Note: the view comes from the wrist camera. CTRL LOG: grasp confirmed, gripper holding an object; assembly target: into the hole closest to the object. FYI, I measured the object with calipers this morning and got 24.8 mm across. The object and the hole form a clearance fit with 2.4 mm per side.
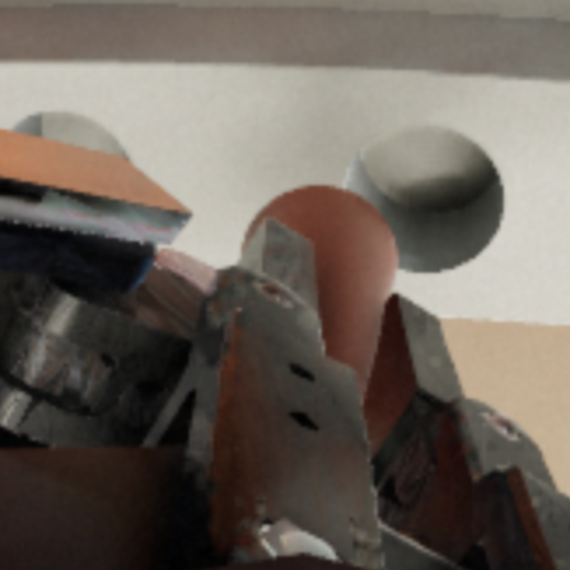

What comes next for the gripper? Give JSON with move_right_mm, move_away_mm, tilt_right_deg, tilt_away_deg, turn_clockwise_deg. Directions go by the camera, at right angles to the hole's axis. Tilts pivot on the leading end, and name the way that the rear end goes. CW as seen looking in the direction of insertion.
{"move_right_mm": 14.5, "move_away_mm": 0.2, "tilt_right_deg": -7, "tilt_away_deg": 13, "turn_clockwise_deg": 0}

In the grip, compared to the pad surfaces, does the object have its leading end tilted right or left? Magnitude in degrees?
0°

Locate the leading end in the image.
(318, 262)

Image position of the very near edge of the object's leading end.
(334, 186)

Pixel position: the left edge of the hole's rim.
(344, 180)

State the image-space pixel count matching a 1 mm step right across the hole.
5.5

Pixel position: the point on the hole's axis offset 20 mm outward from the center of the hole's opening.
(415, 247)

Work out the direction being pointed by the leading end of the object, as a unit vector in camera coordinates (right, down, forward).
[0.00, -0.32, 0.95]

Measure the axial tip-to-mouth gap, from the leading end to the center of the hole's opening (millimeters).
33.9 mm

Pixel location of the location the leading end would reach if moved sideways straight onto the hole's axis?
(408, 286)

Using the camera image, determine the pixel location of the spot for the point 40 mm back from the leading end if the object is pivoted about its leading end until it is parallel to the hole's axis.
(273, 399)

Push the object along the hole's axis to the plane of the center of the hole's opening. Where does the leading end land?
(345, 179)
